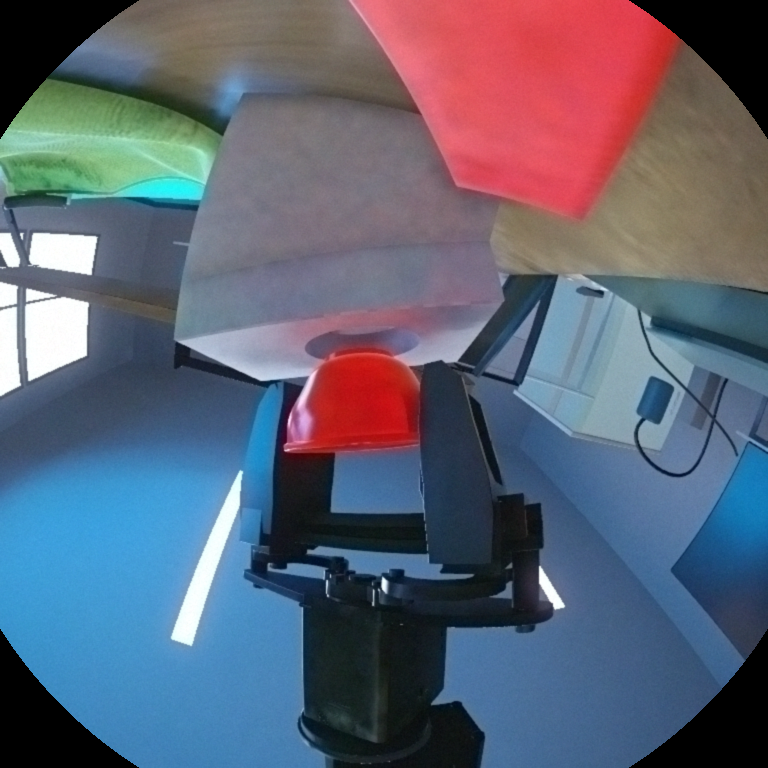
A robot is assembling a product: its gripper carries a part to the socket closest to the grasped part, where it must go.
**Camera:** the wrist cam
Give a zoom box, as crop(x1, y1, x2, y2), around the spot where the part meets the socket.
crop(280, 270, 500, 490)
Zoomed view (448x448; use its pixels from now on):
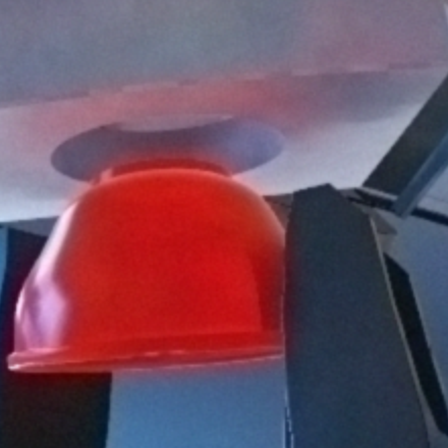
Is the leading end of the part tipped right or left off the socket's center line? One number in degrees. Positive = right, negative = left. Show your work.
Leading end at (161, 184)
20 mm back along its center line: (170, 315)
If it were straight, that would be at (171, 315)
The difference has a component of 1.4 px left
At about 6.84 px/mm, that's 1.4 / 6.84 = 0.2 mm
Its back end leans asin(0.2 / 20) = 1° that way, so its leading end points right
Answer: 1
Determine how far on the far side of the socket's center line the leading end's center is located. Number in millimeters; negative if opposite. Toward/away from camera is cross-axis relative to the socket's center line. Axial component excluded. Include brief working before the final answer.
Leading end at (161, 184), socket at (168, 156)
Gap along the axis ≈ 6.4 mm
Pushed straight in, it lands at (158, 144)
Its miss has a component of 12.9 px to the near side
Scale that way ≈ 1.88 px/mm
Offset = 12.9 / 1.88 = 6.9 mm
Answer: -6.9
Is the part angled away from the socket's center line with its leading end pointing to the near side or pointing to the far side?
far side
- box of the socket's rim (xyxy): [50, 113, 285, 186]
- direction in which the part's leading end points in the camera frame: [-0.08, -0.97, 0.24]
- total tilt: 4°
